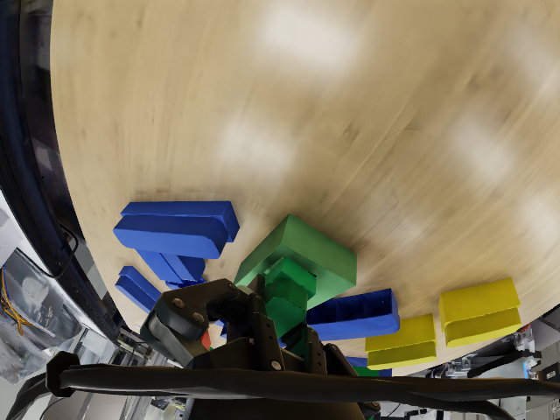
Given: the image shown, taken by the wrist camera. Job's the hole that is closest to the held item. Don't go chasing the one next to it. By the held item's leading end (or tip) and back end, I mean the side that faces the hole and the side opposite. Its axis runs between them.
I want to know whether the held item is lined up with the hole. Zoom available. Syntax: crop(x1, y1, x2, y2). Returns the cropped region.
crop(210, 210, 350, 350)
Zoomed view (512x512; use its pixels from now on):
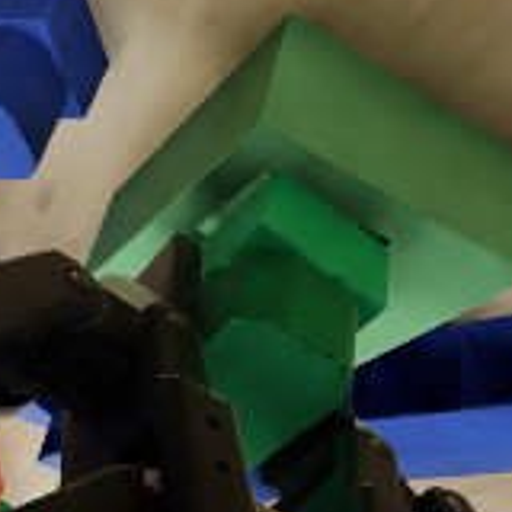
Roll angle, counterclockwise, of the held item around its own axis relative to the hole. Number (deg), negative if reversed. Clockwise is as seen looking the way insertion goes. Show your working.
Across its leading end, its midline runs from [187, 255] to [298, 329]
Matched to the hole, that would run from [186, 256] to [299, 327]
So it's rolled about 2° clockwise
Final answer: -2
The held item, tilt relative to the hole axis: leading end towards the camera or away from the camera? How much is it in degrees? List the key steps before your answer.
If it were straight, the held item would be seen about 61° from end-on
It's seen about 42° from end-on
Its back end leans 61 - 42 = 19° towards the camera, so its leading end points away from the camera
Final answer: Away, 19°
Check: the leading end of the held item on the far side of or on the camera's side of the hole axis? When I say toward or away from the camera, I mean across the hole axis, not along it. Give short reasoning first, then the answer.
Leading end at [243, 293], hole at [250, 264]
Gap along the axis ≈ 11.7 mm
Pushed straight in, it lands at [254, 250]
Its miss has a component of 14.4 px towards the camera
Scale that way ≈ 2.23 px/mm
Offset = 14.4 / 2.23 = 6.5 mm
Final answer: Camera's side
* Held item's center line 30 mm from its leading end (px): [219, 389]
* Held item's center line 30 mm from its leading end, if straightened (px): [212, 413]
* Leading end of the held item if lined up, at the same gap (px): [240, 306]
